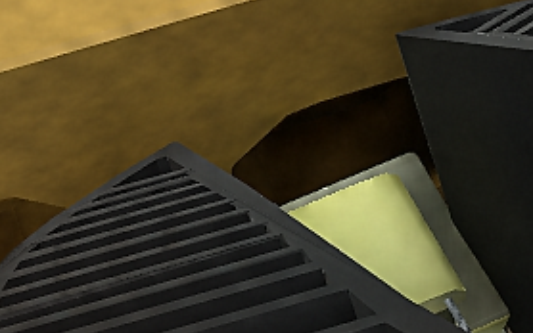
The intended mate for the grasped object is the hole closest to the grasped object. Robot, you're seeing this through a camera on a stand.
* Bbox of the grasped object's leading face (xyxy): [195, 146, 414, 278]

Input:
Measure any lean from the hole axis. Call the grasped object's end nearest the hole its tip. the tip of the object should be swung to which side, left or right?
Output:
right

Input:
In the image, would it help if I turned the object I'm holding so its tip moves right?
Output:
Yes

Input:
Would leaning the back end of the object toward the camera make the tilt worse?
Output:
No

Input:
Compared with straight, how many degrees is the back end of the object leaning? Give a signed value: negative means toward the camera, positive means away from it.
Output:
+12°
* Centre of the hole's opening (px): (360, 158)
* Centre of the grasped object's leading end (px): (304, 212)

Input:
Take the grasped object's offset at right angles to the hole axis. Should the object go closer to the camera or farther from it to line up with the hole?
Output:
Farther

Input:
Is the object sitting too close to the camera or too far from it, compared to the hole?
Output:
Too close
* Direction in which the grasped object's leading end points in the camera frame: [-0.43, -0.80, 0.42]
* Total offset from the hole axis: 7 mm
